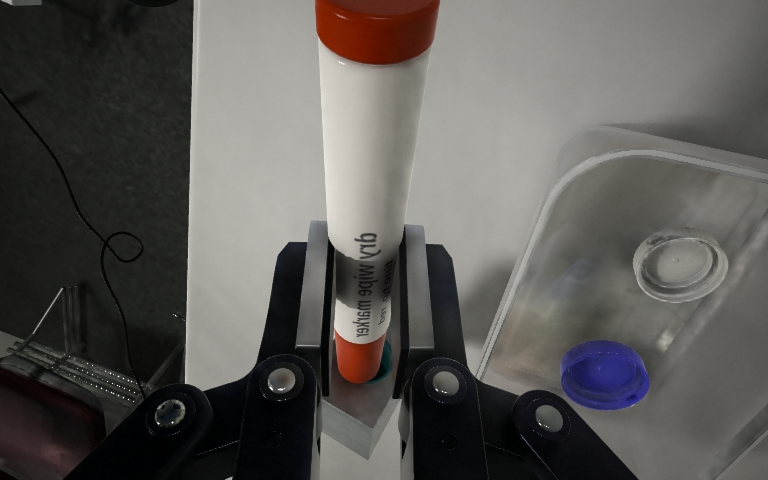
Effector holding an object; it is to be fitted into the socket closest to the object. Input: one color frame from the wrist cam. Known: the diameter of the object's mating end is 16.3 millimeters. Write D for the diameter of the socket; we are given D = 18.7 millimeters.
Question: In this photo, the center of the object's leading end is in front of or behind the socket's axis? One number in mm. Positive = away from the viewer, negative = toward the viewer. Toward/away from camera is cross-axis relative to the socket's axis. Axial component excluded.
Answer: -3.3
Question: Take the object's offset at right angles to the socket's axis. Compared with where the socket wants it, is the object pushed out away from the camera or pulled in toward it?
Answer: Pulled in
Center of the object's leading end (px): [358, 363]
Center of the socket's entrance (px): [366, 357]
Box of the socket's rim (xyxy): [341, 334, 391, 381]
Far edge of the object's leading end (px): [360, 344]
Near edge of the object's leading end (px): [357, 384]
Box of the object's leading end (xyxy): [337, 344, 379, 384]
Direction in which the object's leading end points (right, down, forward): [-0.06, 0.61, 0.79]
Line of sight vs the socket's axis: 23 degrees
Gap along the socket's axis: 1.6 mm
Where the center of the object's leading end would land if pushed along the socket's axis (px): [358, 365]
